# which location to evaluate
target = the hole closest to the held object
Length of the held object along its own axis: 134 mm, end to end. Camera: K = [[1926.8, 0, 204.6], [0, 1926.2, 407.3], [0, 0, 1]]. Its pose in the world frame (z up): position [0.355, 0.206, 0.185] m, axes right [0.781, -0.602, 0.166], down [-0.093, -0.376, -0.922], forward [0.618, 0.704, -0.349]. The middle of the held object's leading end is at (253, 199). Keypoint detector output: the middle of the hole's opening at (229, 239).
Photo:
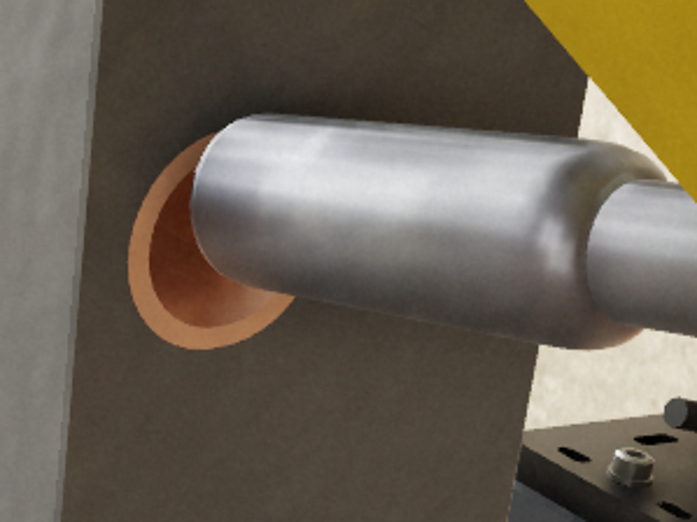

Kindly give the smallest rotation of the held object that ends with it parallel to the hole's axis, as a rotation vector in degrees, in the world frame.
[13, 0, -1]

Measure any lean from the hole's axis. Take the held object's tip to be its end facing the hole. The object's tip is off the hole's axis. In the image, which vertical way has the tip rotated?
Down

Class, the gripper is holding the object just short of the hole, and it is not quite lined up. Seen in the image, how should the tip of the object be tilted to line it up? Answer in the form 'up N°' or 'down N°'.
up 12.0°

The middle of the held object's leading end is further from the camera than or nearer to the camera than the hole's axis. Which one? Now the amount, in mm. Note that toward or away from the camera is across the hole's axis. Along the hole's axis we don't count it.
Nearer, 1.7 mm

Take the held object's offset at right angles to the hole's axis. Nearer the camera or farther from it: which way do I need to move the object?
Farther from it.

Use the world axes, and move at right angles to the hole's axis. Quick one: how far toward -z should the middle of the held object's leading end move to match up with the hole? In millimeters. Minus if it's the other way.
4.1

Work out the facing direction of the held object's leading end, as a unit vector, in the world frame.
[0.02, 0.98, -0.22]

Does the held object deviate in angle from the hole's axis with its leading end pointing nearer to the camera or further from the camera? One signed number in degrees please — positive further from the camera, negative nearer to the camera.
4.1

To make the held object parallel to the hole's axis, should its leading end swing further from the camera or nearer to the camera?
Nearer
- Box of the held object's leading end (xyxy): [184, 112, 318, 285]
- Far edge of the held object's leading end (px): (312, 230)
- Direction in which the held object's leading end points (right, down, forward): [-0.61, -0.17, 0.77]
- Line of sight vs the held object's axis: 39.4°
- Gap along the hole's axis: 2.2 mm
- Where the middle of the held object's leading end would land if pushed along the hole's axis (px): (237, 191)
